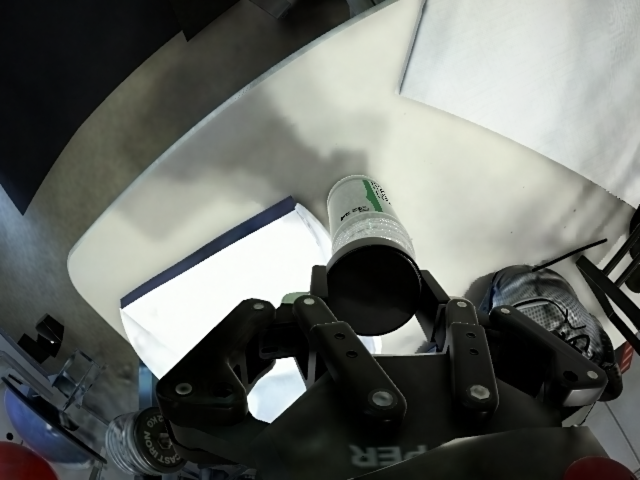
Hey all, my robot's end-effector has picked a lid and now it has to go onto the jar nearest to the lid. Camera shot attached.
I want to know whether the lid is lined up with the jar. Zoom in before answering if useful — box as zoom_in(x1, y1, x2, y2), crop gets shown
zoom_in(290, 200, 450, 360)
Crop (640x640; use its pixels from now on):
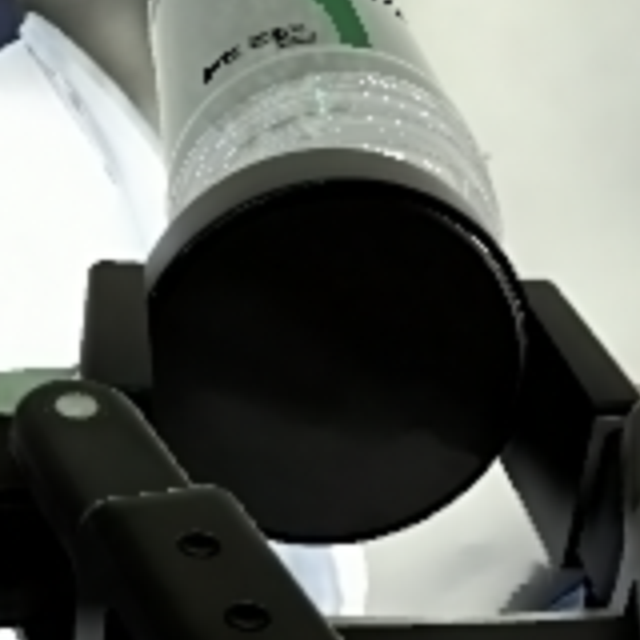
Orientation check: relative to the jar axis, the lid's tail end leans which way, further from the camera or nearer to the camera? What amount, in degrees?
nearer, 11 deg
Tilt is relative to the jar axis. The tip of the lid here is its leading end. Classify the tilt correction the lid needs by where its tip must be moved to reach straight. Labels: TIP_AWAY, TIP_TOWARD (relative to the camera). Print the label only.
TIP_TOWARD
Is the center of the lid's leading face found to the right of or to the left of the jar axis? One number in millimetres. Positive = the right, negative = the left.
-5.1
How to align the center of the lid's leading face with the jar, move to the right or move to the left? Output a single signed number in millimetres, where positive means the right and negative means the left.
5.1
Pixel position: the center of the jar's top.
(351, 285)
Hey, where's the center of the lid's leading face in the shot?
(323, 332)
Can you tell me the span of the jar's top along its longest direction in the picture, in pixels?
318 px
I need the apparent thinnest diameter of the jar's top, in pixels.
260 px
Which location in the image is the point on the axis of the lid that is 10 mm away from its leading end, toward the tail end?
(333, 366)
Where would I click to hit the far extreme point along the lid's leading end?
(367, 490)
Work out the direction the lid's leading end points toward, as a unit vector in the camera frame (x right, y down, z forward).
[0.02, -0.29, 0.96]
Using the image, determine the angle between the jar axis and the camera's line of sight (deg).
35 deg
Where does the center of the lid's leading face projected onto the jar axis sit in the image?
(362, 324)
